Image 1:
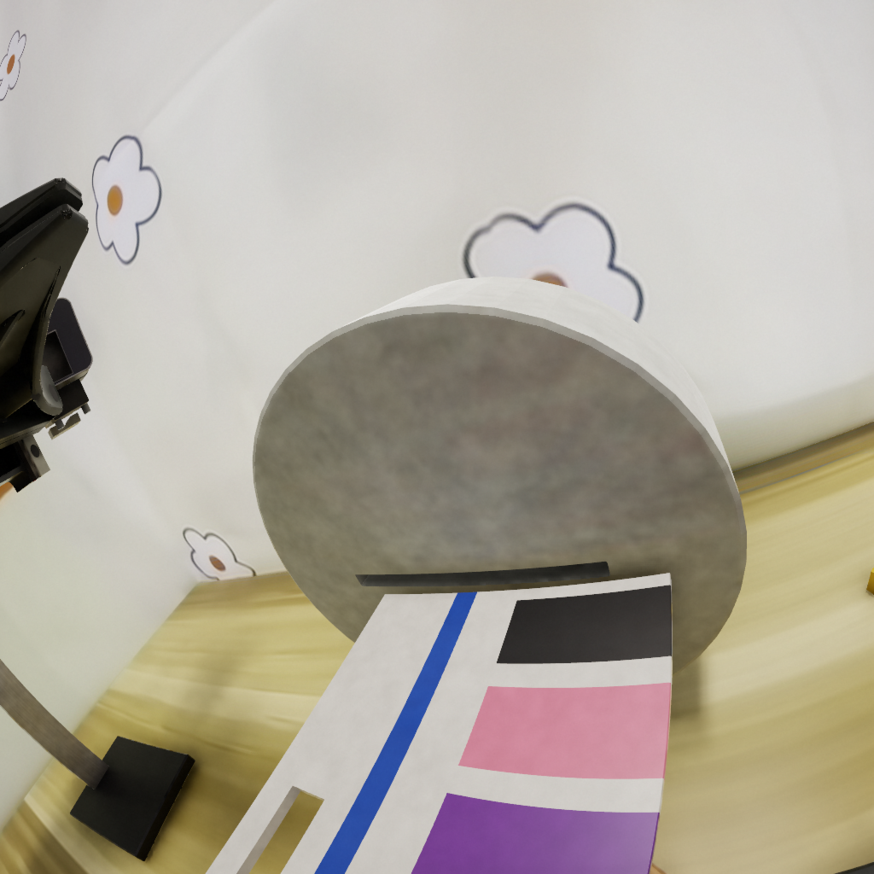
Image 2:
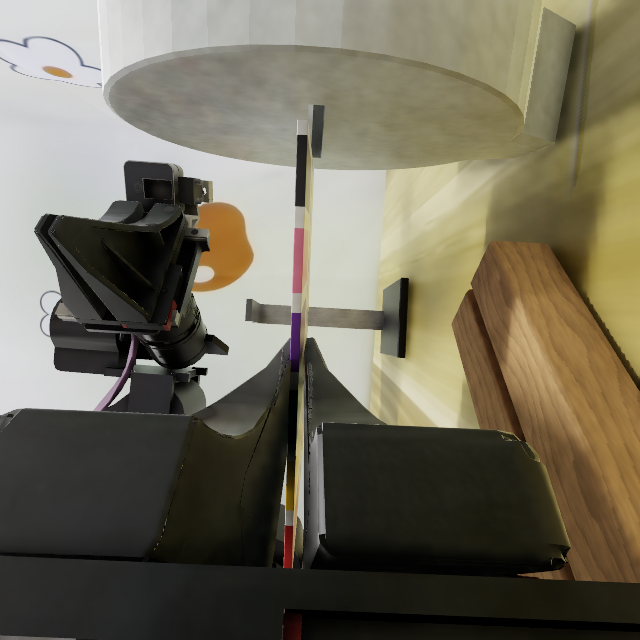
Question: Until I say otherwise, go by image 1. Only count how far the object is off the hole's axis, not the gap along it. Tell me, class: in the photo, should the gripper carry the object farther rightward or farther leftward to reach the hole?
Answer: It should carry it farther leftward.
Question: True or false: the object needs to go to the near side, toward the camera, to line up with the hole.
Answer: False
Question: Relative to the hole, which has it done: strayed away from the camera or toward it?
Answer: toward
